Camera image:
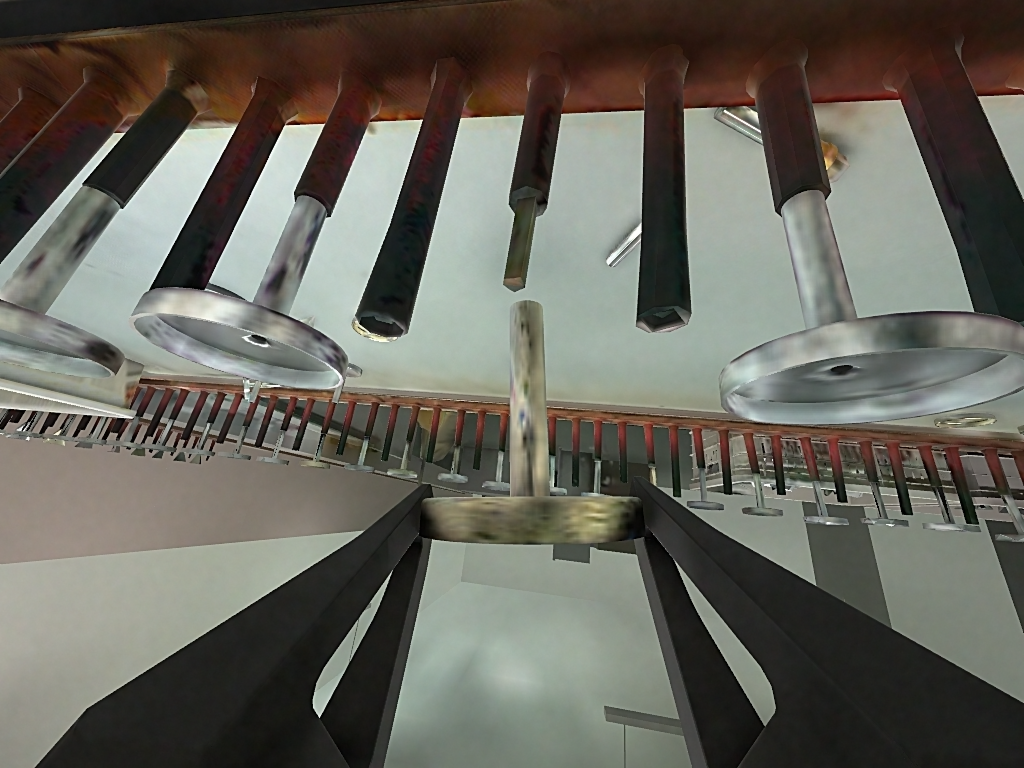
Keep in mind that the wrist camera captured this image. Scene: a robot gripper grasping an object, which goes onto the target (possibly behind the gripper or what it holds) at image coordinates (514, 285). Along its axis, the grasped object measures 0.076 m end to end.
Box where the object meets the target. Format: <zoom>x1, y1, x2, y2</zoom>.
<zoom>440, 240, 590, 390</zoom>
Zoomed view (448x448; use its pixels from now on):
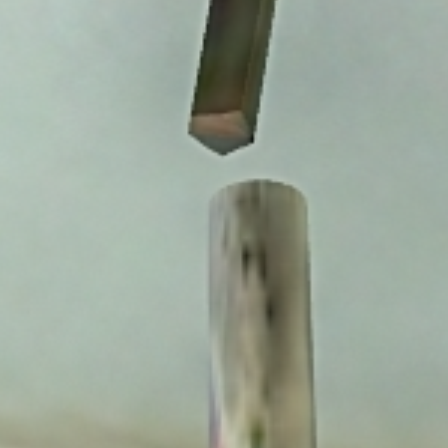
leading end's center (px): (257,207)
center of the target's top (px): (221,135)
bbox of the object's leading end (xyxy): [207, 179, 307, 233]
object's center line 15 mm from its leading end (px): (259,317)
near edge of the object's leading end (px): (261,179)
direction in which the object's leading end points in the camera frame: [0.00, -0.95, 0.33]
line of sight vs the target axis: 54 degrees
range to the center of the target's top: 13.0 cm
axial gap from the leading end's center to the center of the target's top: 6.7 mm
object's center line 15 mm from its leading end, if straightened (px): (245,315)
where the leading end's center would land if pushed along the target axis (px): (262,162)
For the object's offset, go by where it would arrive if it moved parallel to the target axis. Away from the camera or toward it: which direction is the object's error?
Away from the camera.
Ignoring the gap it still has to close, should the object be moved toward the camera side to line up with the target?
Yes
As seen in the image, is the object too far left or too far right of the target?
Too far right
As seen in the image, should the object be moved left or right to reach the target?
Left
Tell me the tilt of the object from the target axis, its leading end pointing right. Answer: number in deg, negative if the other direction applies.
-6
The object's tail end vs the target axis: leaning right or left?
right
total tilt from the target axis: 6 degrees
